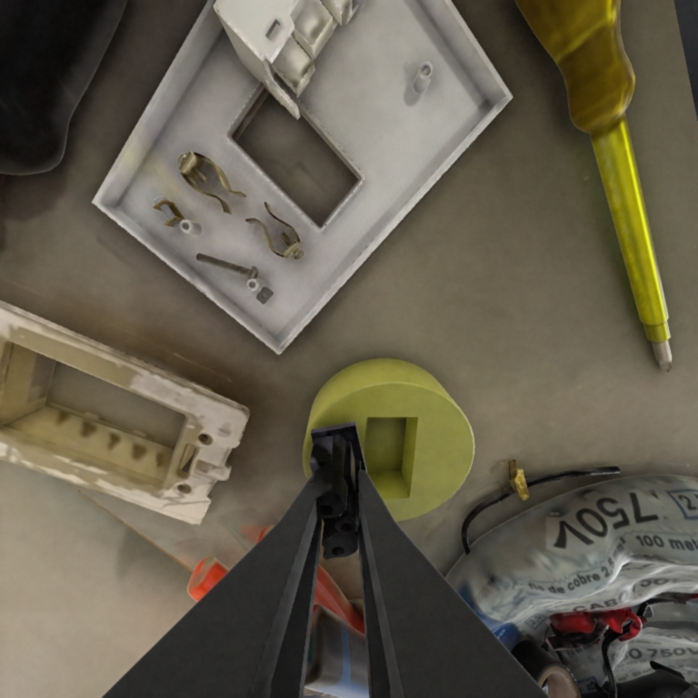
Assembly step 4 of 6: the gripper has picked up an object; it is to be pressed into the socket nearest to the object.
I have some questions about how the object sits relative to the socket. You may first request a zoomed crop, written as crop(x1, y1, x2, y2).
crop(210, 330, 480, 600)
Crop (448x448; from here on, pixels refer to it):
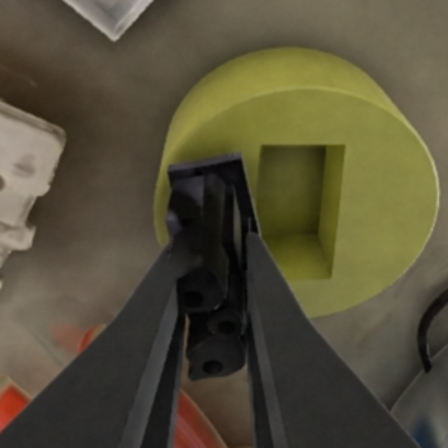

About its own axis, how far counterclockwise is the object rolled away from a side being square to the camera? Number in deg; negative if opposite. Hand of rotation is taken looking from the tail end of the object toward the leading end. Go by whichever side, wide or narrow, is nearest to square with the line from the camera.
11

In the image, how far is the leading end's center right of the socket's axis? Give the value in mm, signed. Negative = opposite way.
-19.7

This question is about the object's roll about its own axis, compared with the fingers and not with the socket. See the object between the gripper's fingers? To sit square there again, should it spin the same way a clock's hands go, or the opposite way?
It should spin the same way as a clock's hands, by 12°.

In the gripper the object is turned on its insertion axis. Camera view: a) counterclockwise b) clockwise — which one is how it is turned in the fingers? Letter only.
a

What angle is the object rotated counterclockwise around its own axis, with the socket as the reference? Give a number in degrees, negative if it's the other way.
12

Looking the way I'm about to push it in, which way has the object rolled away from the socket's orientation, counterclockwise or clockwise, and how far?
Counterclockwise, 12°.
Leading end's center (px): (220, 222)
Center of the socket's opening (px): (297, 216)
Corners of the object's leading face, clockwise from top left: (165, 164), (242, 150), (269, 274), (202, 286)
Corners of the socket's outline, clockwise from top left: (258, 144), (346, 144), (331, 279), (253, 280)
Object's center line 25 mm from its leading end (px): (221, 316)
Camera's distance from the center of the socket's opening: 12.1 cm
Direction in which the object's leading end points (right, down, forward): [-0.03, -0.33, 0.94]
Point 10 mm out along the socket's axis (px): (304, 247)
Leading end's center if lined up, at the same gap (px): (297, 219)
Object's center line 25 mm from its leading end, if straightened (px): (221, 315)
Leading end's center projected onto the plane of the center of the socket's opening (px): (220, 219)
